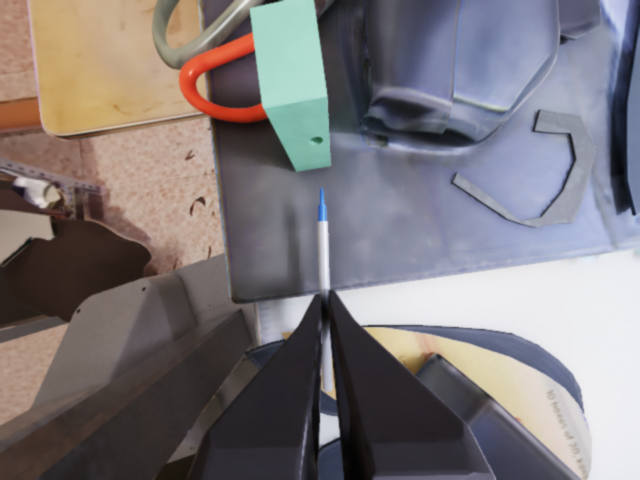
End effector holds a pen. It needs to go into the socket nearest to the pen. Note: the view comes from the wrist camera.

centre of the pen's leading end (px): (321, 188)
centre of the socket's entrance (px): (315, 141)
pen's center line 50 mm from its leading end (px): (324, 279)
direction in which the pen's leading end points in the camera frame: [-0.03, -1.00, -0.04]
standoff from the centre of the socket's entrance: 21 mm
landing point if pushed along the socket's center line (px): (316, 149)
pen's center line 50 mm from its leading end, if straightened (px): (334, 280)
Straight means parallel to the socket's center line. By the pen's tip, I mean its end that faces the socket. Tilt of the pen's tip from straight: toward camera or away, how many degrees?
Toward, 4°
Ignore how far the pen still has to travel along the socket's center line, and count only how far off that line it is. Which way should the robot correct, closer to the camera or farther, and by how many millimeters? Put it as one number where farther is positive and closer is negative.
-9 mm
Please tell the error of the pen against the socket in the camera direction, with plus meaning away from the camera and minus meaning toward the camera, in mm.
+9 mm
